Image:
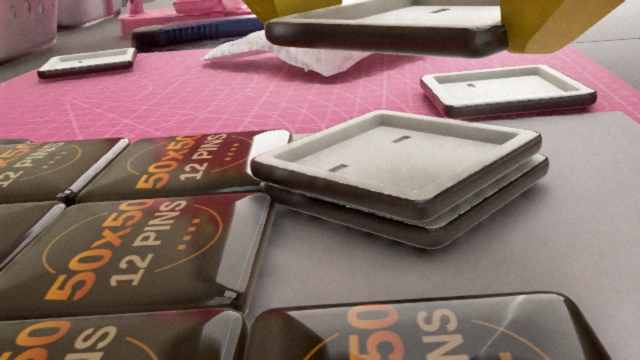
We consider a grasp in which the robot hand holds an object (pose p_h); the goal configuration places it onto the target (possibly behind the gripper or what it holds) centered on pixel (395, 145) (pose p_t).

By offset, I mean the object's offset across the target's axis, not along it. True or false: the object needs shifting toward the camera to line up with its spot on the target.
False
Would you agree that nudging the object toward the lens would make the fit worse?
Yes
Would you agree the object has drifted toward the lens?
Yes
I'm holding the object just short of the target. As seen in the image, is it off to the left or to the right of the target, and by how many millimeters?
To the right, 10 mm
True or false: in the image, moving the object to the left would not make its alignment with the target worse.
True
